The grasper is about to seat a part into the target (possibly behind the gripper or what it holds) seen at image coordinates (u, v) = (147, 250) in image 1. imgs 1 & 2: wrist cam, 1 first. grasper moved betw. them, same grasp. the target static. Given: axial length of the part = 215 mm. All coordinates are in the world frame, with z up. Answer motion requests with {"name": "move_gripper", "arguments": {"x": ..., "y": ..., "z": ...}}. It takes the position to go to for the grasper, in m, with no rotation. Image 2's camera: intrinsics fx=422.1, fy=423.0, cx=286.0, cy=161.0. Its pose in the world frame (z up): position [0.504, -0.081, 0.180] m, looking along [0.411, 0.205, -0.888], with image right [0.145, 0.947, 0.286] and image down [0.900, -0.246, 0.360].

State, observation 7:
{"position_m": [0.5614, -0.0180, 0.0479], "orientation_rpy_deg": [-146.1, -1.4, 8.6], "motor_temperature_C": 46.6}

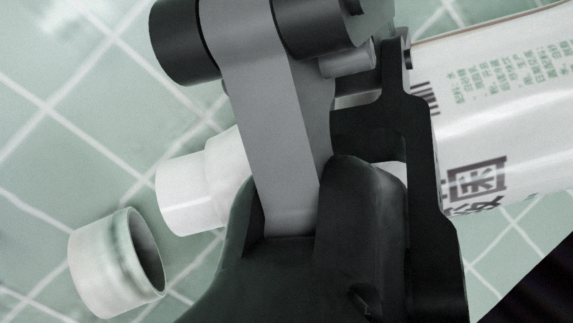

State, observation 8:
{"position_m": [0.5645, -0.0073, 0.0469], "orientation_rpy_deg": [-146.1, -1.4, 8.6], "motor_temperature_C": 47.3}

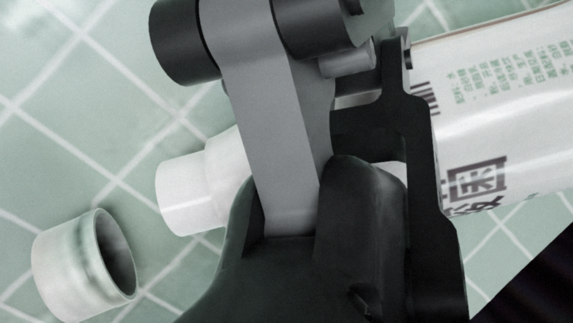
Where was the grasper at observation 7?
[0.5614, -0.0180, 0.0479]

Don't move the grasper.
{"name": "move_gripper", "arguments": {"x": 0.5645, "y": -0.0073, "z": 0.0469}}

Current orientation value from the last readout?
[-146.1, -1.4, 8.6]
